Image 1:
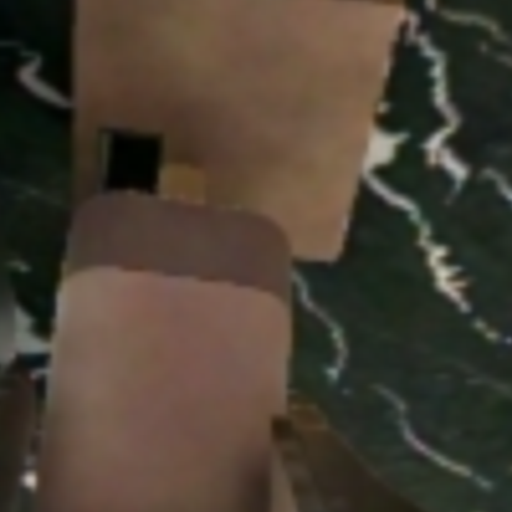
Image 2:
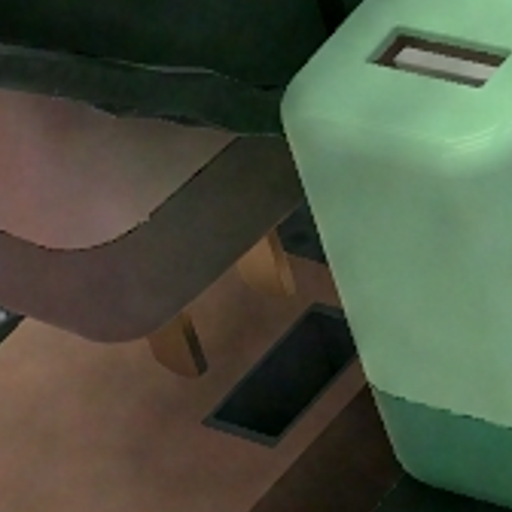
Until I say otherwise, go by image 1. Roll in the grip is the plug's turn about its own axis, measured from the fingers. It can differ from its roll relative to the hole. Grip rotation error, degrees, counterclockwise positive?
-6°
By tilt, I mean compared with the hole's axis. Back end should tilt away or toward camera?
toward
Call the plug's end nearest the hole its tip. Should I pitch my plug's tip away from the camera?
Yes.
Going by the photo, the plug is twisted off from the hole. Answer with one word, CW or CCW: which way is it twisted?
CW
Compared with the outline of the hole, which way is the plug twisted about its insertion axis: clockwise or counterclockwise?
It's twisted clockwise.
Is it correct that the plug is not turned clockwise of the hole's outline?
No
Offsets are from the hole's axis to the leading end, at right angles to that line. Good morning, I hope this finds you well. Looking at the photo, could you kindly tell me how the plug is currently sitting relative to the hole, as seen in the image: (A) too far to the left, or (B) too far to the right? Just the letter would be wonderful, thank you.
B
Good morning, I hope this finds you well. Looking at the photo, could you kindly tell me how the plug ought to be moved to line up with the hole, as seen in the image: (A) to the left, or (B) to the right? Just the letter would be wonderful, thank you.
A
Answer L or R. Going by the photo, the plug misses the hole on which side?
R
